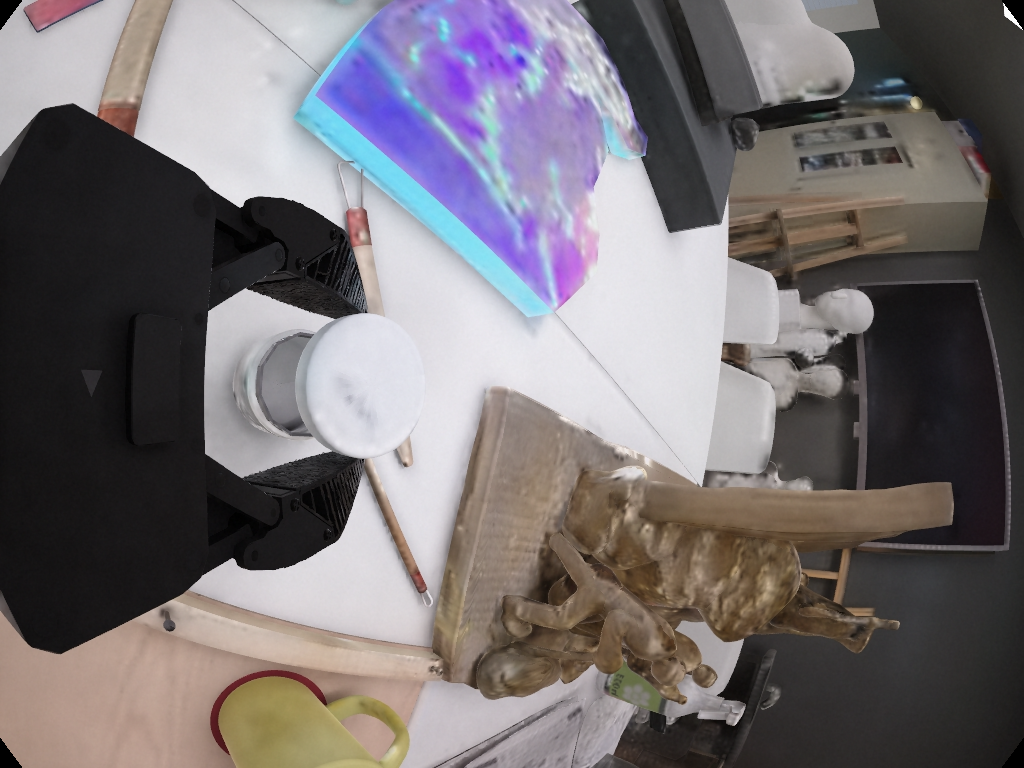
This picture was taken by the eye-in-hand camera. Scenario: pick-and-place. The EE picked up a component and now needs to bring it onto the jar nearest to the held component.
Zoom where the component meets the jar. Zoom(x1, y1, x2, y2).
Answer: zoom(180, 280, 430, 530)
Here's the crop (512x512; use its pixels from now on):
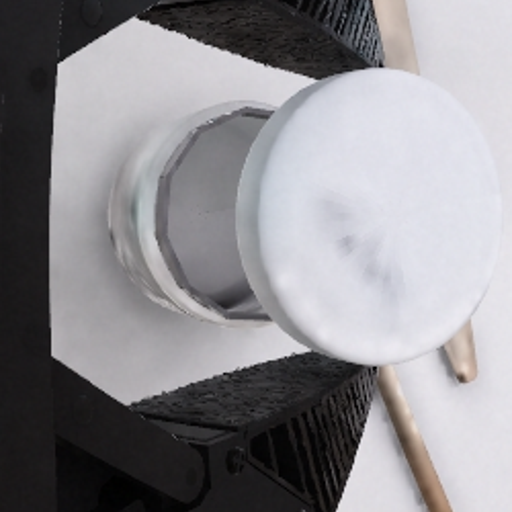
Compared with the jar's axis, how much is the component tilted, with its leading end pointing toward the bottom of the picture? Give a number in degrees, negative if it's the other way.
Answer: -1
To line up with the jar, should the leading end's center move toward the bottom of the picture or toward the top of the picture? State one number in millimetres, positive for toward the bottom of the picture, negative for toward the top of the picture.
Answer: -0.5
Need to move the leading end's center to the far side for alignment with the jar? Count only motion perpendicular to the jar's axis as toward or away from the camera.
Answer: No
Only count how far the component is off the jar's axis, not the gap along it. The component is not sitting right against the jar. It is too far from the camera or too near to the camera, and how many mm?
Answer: Too far from the camera, by 6.5 mm.
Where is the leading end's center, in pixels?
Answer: (366, 216)
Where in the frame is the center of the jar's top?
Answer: (261, 214)
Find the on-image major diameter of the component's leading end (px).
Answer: 288
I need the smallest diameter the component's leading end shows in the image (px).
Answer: 240
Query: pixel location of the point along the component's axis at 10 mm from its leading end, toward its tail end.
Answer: (392, 217)
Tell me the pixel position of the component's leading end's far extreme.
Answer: (476, 215)
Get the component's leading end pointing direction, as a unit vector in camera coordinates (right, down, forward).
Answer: [-0.79, -0.01, 0.62]
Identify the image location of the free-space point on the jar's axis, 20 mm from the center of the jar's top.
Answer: (293, 214)
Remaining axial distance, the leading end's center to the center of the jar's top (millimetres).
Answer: 43.8 mm
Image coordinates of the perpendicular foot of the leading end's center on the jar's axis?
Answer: (338, 214)
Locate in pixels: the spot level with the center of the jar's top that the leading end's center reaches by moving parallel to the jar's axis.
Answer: (285, 216)
